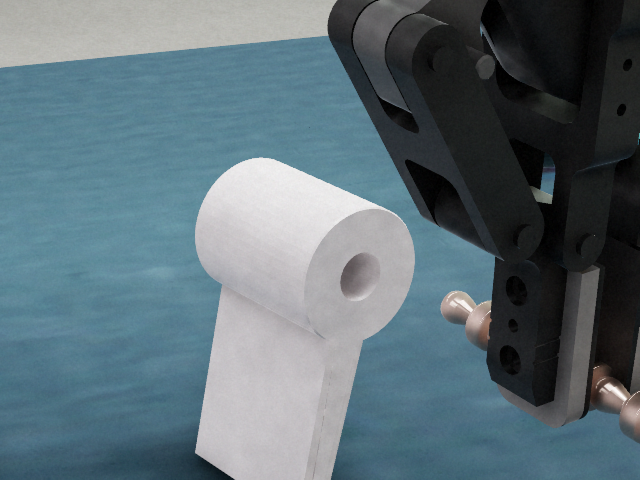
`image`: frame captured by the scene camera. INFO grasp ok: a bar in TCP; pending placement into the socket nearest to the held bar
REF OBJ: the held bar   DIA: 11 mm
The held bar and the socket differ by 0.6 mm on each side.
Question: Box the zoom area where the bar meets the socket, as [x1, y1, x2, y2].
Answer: [280, 130, 550, 400]
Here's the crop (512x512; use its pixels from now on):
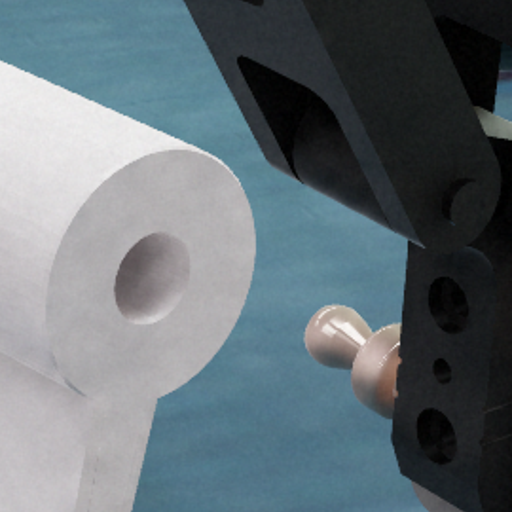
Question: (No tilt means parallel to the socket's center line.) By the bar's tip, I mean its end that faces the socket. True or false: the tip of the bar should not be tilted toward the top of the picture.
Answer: True
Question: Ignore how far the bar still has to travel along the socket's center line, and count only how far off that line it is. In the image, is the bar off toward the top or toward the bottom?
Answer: Top
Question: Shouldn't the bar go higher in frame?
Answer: No
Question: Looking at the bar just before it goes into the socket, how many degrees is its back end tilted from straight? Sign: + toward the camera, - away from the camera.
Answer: -2°
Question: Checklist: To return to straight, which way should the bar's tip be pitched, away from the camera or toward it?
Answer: The tip should be pitched 2° away from the camera.
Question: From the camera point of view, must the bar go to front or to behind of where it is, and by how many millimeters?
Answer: To front, 8 mm
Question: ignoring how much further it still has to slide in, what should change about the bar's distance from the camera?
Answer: make it closer
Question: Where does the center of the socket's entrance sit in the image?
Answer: (152, 278)
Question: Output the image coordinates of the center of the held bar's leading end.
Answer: (320, 327)
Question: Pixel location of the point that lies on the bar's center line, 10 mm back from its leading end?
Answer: (375, 359)
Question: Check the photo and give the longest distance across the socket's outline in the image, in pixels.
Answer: 97 px
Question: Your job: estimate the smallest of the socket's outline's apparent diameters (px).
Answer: 70 px
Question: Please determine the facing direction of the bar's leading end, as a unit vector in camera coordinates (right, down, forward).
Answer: [-0.61, -0.36, 0.71]
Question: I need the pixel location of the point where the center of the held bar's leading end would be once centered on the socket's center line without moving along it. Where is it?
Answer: (268, 335)
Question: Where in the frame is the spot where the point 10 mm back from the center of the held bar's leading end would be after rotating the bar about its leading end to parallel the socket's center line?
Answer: (376, 354)
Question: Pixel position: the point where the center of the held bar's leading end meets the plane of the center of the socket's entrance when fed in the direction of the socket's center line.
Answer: (204, 271)
